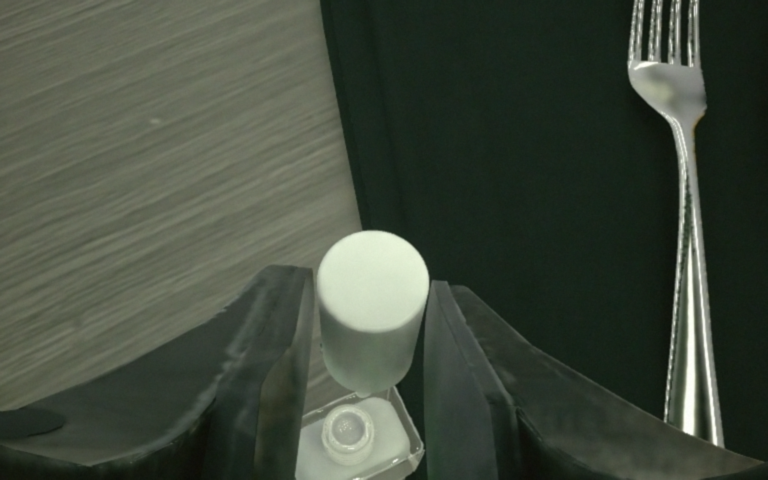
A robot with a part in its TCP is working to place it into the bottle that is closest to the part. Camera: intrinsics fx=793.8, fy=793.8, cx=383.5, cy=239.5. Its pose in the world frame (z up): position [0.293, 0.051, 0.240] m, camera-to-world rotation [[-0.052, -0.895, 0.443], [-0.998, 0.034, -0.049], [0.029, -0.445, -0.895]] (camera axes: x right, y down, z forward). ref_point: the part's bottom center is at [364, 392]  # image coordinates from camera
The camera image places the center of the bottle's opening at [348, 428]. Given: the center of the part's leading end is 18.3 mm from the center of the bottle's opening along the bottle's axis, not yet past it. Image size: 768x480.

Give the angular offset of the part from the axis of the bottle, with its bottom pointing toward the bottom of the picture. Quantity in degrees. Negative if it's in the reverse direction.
0.3
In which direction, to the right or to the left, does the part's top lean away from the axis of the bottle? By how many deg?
0.8 degrees right
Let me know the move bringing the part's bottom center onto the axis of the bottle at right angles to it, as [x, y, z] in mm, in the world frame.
[-2.9, 3.7, 0.0]
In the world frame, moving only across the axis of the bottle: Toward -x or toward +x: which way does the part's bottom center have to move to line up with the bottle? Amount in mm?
2.9 mm -x
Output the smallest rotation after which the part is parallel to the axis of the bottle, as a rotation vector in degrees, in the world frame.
[-1, 0, 0]
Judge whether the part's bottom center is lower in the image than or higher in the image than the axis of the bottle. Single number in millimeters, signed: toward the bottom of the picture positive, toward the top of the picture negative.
-3.1
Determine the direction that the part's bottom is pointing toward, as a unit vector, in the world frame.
[0.00, 0.01, -1.00]
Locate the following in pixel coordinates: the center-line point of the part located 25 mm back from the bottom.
[367, 353]
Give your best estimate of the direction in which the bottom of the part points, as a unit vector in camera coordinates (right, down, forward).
[-0.04, 0.45, 0.89]
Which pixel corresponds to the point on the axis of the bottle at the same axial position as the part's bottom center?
[347, 407]
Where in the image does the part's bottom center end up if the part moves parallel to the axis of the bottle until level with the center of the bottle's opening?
[364, 414]
